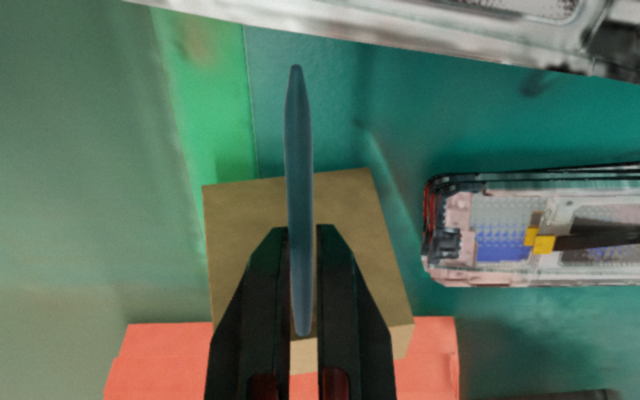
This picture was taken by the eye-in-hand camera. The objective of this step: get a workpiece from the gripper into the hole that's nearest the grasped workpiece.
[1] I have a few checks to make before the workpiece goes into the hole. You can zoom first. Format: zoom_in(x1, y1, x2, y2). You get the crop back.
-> zoom_in(250, 270, 360, 380)
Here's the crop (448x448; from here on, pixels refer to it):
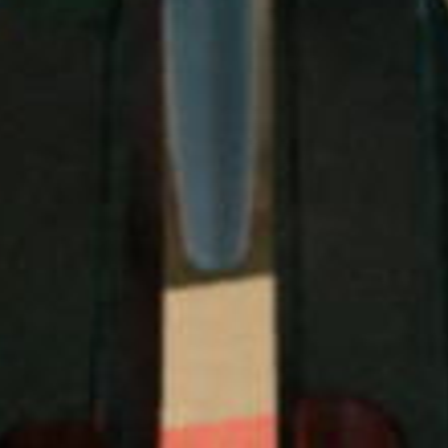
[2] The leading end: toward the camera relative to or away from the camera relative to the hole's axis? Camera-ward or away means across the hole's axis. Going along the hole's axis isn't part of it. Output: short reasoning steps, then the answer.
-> Leading end at (216, 249), hole at (217, 195)
Gap along the axis ≈ 2.7 mm
Pushed straight in, it lands at (215, 263)
Its miss has a component of 68.7 px toward the camera
Scale that way ≈ 10.63 px/mm
Offset = 68.7 / 10.63 = 6.5 mm
So: toward
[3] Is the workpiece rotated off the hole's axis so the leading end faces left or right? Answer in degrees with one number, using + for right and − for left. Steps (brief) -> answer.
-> Leading end at (216, 249)
30 mm back along its center line: (211, 58)
If it were straight, that would be at (221, 65)
The difference has a component of 10.6 px left
At about 13.37 px/mm, that's 10.6 / 13.37 = 0.8 mm
Its rear end leans asin(0.8 / 30) = 2° that way, so its leading end points right
So: 2
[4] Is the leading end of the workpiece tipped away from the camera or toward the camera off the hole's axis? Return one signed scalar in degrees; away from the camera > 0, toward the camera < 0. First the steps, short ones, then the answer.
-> If it were straight, the workpiece would be seen about 27° from end-on
It's seen about 28° from end-on
Its rear end leans 28 - 27 = 1° away from the camera, so its leading end points toward the camera
So: -1
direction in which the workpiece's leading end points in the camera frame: [-0.01, 0.63, 0.77]
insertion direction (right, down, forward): [-0.03, 0.62, 0.78]
